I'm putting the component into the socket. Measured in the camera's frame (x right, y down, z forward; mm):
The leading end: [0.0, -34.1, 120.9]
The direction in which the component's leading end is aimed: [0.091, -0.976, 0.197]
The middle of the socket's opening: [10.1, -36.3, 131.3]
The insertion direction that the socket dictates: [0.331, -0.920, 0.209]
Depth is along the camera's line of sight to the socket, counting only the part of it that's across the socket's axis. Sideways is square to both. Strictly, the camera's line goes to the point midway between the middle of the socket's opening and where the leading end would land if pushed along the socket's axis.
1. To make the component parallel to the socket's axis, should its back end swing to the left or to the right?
Left
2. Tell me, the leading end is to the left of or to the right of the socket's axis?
Left
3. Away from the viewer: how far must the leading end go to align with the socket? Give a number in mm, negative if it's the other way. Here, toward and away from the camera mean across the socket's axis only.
8.5
